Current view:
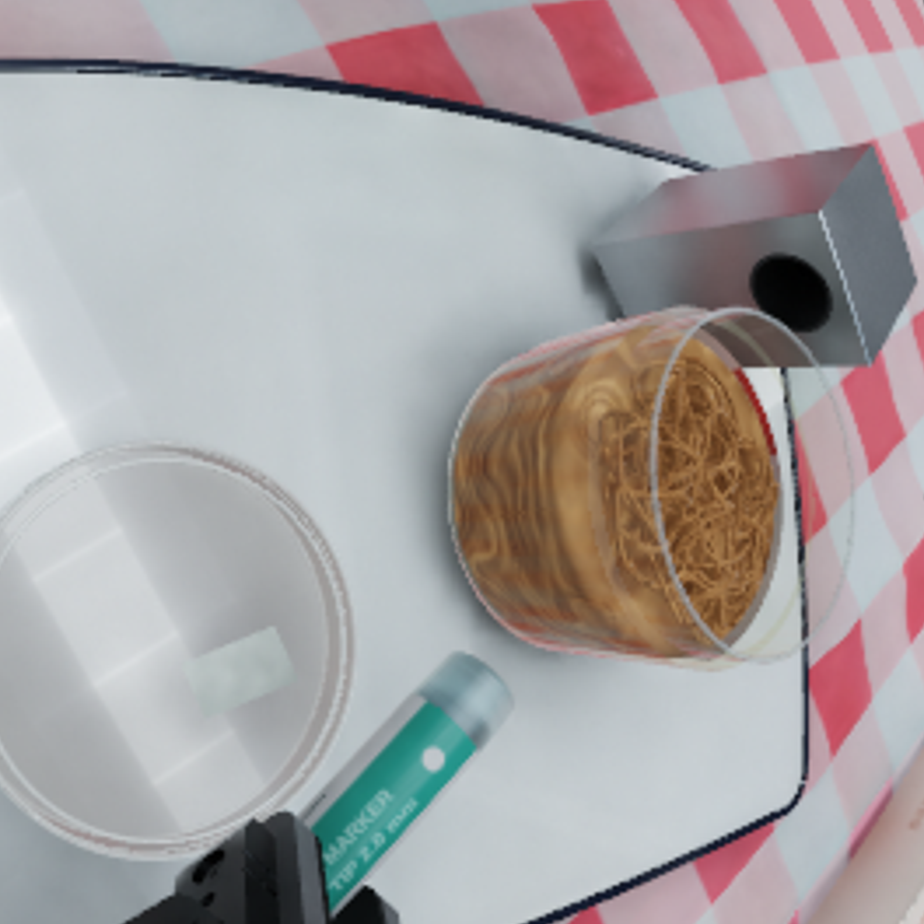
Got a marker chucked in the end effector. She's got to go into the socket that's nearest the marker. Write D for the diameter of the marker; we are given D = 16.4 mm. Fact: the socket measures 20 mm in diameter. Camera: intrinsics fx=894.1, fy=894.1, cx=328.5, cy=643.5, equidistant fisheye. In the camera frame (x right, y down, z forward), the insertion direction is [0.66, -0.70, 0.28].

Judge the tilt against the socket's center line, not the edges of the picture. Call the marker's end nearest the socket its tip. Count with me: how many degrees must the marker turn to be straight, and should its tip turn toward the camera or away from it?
4 degrees, away from the camera.
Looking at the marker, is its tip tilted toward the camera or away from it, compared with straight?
toward
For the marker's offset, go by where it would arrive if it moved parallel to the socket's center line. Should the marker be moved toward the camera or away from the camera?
toward the camera
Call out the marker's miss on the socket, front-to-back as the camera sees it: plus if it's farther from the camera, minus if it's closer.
+7 mm
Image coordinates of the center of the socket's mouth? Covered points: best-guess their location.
[790, 293]
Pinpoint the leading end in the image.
[485, 676]
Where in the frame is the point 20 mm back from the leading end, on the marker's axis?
[412, 759]
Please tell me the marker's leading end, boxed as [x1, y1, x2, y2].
[452, 646, 519, 706]
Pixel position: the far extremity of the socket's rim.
[772, 317]
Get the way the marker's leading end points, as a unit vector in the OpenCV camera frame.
[0.67, -0.71, 0.22]
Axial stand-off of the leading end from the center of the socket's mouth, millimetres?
127 mm
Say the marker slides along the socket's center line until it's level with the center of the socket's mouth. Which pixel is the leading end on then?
[777, 311]
